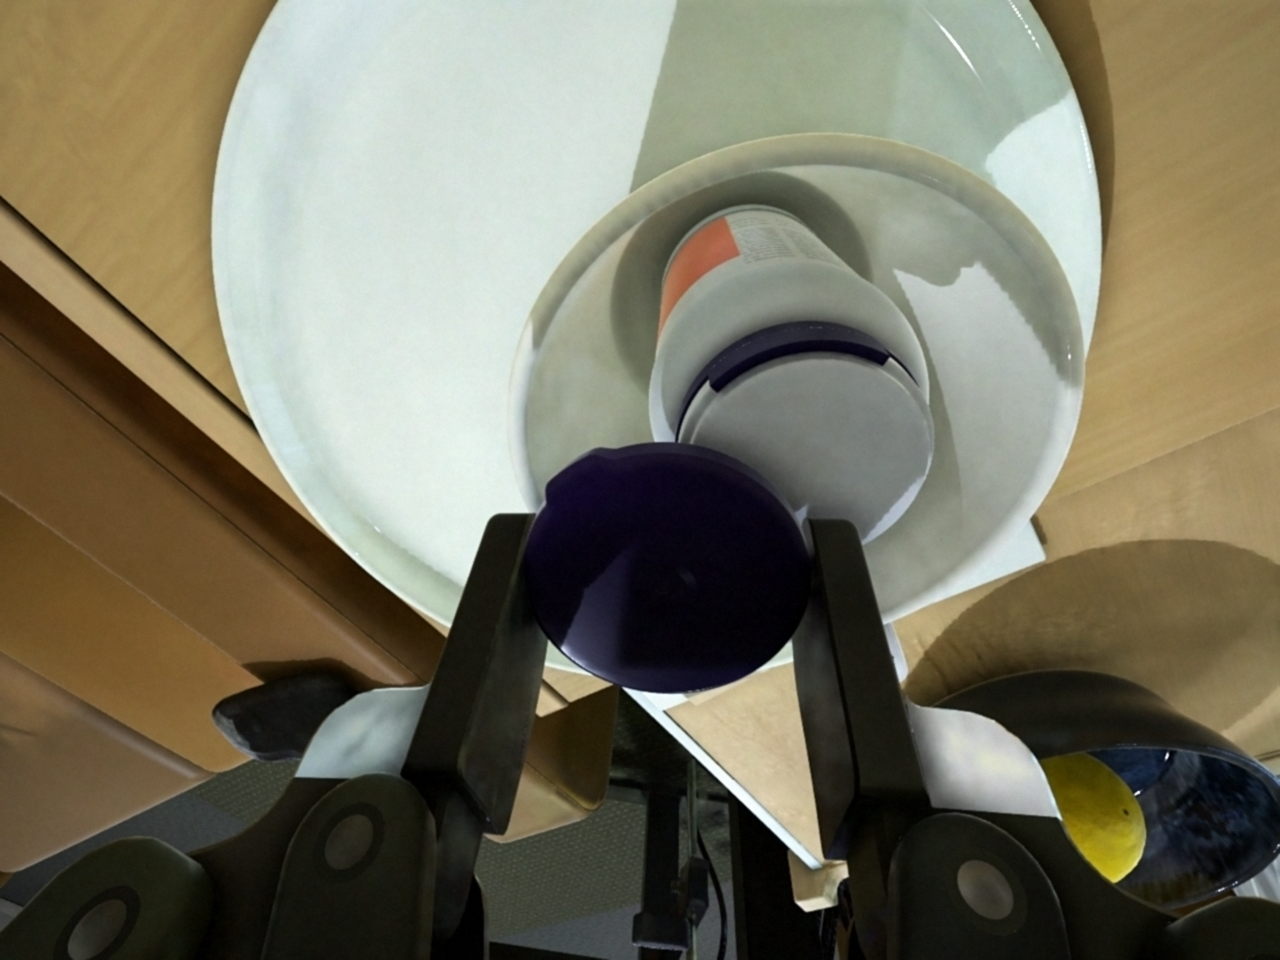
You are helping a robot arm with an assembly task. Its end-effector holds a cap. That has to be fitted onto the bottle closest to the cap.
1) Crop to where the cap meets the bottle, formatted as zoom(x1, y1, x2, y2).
zoom(300, 60, 1070, 830)
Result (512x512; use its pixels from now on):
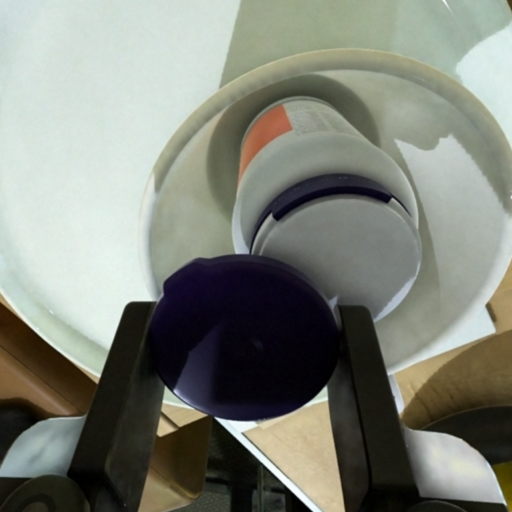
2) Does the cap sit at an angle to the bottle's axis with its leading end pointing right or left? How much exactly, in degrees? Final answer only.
Left, 1°
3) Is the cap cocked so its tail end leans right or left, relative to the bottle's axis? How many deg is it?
Right, 1°
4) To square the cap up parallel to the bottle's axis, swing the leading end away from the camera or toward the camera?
Toward
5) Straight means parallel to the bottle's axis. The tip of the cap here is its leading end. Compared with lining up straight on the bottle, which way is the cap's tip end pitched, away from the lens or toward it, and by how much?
Away from the lens, 7°
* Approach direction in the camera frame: [0.07, -0.53, 0.84]
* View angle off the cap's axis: 34°
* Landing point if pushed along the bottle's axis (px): [242, 300]
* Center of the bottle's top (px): [336, 273]
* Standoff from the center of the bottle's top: 13.1 mm
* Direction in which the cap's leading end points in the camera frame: [0.08, -0.43, 0.90]
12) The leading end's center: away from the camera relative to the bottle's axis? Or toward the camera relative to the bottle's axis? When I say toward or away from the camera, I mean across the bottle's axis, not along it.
Away
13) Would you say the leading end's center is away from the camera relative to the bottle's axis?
Yes
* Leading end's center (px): [241, 336]
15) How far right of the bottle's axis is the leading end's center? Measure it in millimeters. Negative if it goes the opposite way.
-21.8
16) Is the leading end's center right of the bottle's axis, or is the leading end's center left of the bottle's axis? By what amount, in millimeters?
Left, 21.8 mm
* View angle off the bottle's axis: 33°
